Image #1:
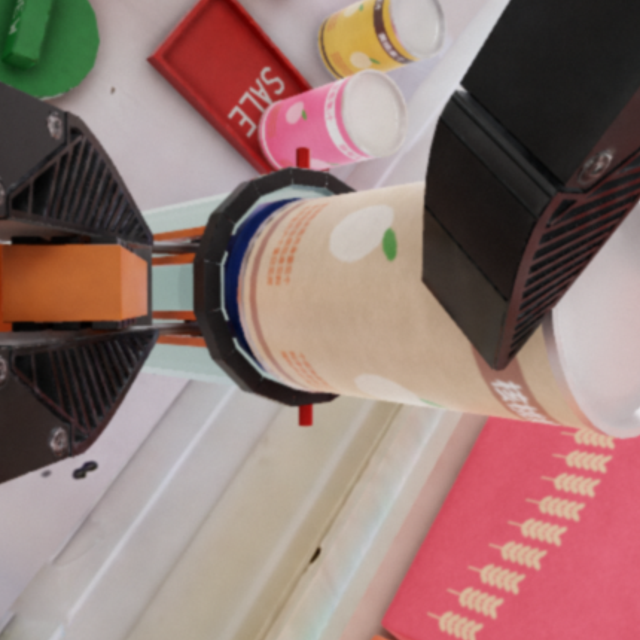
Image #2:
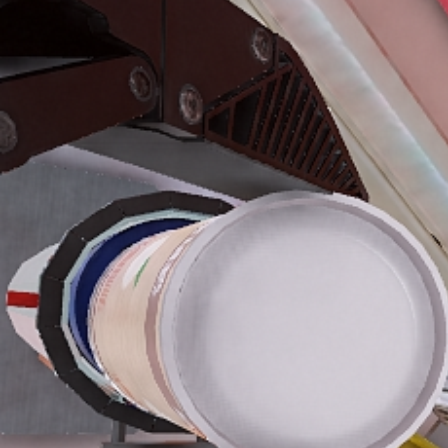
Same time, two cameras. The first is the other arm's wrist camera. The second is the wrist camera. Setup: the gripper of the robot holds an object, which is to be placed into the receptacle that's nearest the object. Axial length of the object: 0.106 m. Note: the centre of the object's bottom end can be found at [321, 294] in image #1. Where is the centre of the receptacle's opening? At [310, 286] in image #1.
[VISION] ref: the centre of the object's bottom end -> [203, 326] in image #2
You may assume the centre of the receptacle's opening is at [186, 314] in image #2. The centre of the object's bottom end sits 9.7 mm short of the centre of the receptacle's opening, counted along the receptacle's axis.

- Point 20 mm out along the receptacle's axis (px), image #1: [349, 285]
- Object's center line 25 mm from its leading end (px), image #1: [374, 294]
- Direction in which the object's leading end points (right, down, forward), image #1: [-0.70, 0.01, 0.72]
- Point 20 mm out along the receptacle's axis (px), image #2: [201, 315]
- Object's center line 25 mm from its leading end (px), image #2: [224, 327]
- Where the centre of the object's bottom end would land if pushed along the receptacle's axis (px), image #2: [195, 325]
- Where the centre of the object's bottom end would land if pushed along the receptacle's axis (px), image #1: [302, 295]
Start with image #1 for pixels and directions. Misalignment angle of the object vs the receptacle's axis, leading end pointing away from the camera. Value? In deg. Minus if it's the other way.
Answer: -1
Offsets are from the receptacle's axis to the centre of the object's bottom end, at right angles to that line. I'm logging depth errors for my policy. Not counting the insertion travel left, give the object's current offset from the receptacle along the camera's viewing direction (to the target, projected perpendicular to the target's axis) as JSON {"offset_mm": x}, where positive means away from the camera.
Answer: {"offset_mm": -3.3}
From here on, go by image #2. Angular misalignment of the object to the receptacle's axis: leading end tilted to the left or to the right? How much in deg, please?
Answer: 1° left
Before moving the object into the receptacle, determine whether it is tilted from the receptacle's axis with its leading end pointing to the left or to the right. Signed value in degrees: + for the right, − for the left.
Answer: -1
